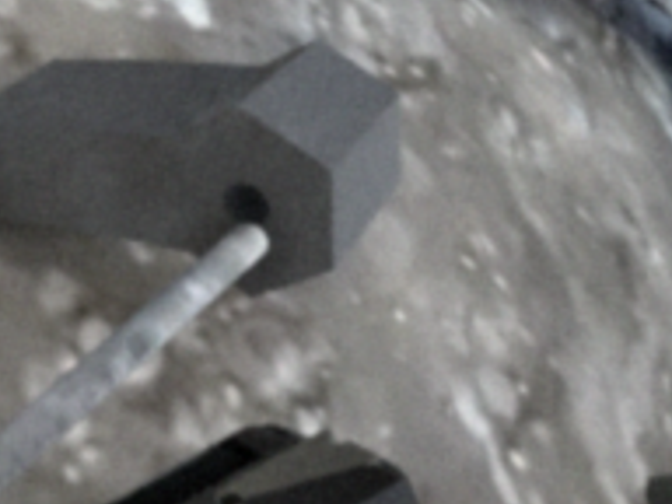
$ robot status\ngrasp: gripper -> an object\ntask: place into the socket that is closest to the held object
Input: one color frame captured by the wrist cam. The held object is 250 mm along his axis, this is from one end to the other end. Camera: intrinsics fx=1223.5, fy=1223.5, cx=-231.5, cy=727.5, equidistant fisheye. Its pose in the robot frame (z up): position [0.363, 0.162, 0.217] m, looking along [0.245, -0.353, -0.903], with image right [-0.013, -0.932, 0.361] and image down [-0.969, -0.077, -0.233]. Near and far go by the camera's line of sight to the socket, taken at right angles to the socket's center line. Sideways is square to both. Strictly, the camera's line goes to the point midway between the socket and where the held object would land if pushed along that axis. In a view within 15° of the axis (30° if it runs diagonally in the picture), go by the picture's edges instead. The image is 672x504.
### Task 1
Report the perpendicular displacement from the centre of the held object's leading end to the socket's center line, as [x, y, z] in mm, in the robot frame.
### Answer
[4.3, 4.7, 2.3]
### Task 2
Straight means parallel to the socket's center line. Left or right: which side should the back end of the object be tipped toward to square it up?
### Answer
Right
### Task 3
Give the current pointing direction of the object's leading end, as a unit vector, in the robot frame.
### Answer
[0.69, -0.72, 0.11]
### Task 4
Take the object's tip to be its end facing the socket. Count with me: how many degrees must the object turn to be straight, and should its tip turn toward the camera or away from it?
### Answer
6 degrees, away from the camera.
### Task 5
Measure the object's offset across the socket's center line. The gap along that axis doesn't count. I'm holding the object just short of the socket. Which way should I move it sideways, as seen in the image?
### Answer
Left.
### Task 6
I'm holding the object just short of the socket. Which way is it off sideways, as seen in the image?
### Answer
Right.
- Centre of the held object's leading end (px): x=251, y=239
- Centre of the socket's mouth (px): x=245, y=205
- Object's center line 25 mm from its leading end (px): x=196, y=286
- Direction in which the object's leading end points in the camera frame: [0.70, -0.64, 0.32]
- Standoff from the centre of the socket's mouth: 4 mm
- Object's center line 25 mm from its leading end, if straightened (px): x=208, y=286
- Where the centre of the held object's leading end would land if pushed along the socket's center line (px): x=258, y=232
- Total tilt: 7 degrees
